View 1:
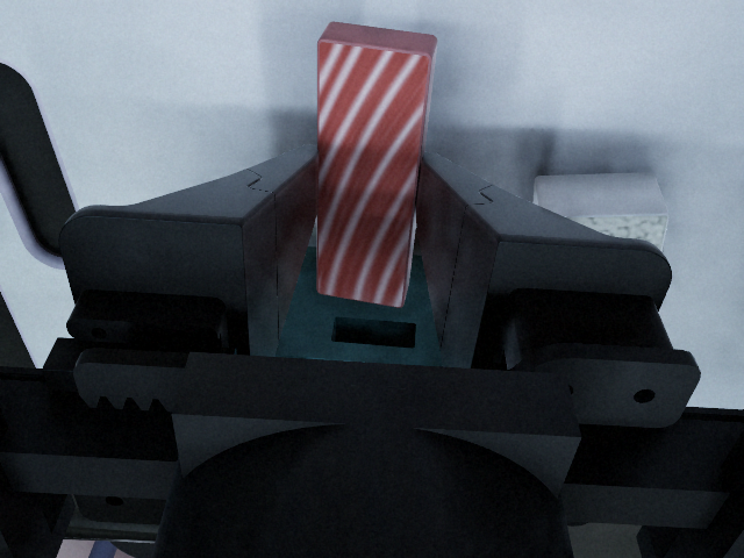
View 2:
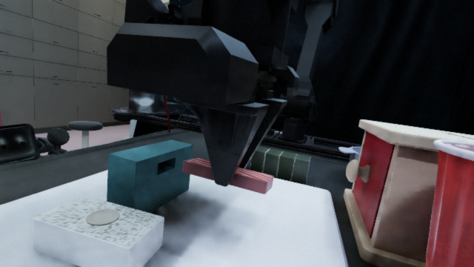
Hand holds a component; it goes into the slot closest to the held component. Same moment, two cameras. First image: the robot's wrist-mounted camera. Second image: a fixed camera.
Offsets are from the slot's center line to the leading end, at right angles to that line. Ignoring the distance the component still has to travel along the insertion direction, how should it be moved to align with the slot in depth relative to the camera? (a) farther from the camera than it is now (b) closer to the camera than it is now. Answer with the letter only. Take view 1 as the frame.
a
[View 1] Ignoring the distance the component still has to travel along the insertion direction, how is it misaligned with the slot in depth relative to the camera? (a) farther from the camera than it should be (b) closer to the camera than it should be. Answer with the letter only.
b
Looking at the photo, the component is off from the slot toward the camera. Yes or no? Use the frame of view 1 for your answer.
Yes
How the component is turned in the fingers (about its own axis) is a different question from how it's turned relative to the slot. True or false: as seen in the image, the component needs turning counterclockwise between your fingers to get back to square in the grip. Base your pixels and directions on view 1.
True
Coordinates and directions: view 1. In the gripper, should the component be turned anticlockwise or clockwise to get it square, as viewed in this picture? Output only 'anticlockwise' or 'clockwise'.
anticlockwise
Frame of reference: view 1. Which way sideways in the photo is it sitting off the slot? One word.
left
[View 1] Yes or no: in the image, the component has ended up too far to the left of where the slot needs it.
Yes
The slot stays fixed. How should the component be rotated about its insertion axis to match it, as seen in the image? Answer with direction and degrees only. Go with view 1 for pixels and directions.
counterclockwise 6 degrees
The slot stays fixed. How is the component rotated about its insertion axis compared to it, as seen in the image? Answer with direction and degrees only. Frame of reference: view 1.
clockwise 6 degrees
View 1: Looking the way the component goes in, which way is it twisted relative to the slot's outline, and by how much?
Clockwise, 6°
